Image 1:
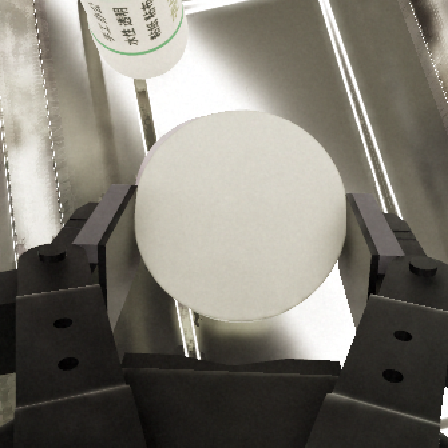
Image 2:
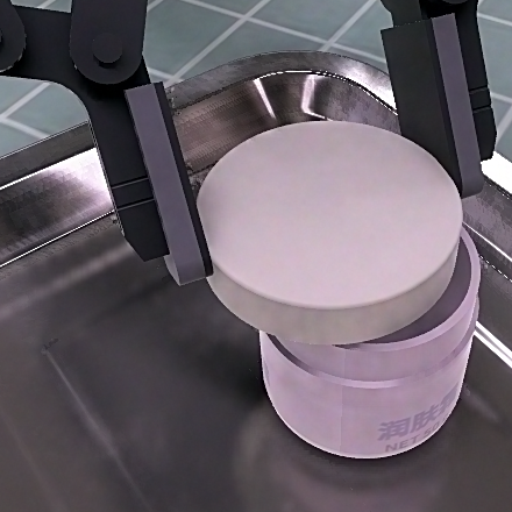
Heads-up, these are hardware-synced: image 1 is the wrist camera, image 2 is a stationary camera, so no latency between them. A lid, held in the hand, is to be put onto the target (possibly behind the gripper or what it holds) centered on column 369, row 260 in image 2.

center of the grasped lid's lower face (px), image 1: [240, 217]
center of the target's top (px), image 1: [218, 191]
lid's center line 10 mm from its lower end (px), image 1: [240, 209]
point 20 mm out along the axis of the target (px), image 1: [215, 171]
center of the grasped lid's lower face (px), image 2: [328, 241]
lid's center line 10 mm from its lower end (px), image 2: [328, 207]
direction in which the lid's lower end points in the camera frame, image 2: [0.00, 0.70, 0.71]
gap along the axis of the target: 1.2 mm
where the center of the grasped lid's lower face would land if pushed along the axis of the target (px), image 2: [328, 245]
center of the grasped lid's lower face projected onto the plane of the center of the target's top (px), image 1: [240, 218]
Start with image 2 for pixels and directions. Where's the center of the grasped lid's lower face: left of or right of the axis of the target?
left
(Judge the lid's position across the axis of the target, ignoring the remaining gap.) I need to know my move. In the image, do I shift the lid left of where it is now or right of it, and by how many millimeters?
Right of it, 8.7 mm
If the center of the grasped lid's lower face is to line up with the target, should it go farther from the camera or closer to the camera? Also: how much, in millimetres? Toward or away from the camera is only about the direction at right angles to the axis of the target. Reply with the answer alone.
closer, 3.6 mm
